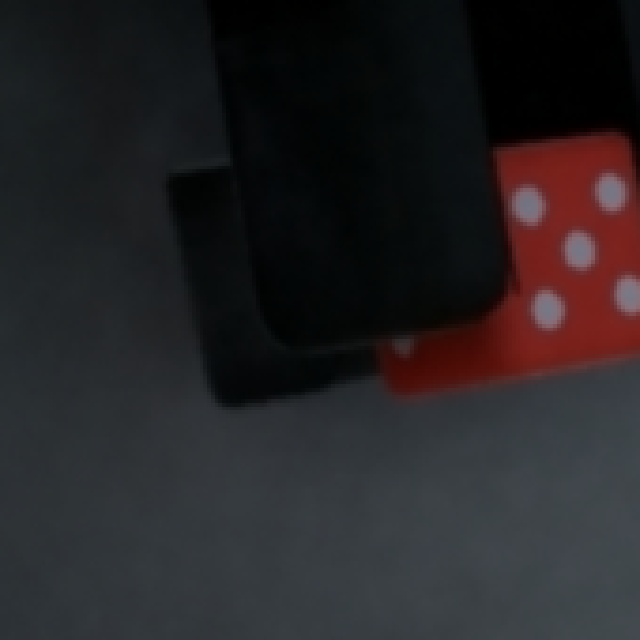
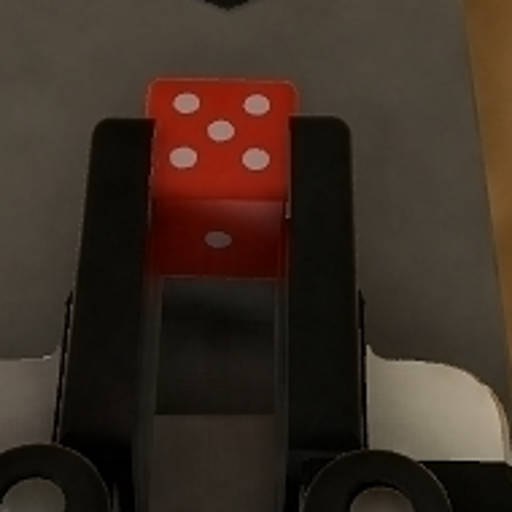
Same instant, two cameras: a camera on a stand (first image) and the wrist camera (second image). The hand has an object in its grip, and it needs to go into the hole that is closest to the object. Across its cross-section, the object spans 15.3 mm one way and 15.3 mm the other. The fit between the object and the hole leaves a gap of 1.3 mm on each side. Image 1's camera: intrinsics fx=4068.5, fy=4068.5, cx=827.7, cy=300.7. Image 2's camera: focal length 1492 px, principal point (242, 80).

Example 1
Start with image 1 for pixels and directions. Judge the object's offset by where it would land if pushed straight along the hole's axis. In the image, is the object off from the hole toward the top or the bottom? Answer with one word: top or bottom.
bottom

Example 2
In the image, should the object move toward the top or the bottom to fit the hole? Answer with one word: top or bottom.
top
